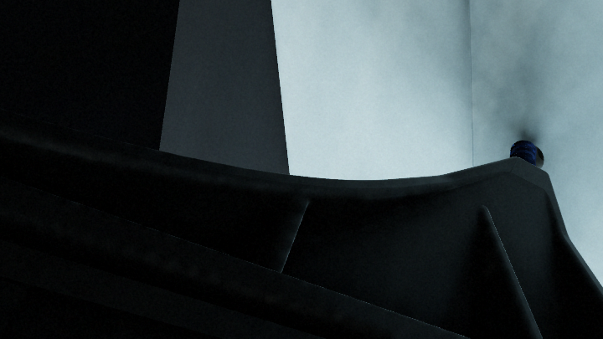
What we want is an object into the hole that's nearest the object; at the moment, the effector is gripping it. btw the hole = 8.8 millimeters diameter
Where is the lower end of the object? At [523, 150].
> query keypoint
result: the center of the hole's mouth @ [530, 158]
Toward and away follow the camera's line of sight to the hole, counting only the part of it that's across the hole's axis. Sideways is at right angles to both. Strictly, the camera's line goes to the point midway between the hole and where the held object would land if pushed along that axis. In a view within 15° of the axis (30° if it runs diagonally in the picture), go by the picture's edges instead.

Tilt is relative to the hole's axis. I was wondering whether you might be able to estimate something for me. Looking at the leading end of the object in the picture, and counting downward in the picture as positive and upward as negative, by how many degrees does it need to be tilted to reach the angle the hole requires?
+32°

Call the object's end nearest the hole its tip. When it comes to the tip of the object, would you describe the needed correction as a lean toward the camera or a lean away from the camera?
Toward

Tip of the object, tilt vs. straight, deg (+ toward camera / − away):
-11°

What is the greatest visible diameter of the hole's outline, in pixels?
28

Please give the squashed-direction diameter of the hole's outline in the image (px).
24

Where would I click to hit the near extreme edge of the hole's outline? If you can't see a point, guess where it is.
[542, 153]

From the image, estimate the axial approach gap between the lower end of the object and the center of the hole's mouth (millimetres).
4.2

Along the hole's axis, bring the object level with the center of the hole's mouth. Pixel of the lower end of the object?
[529, 147]
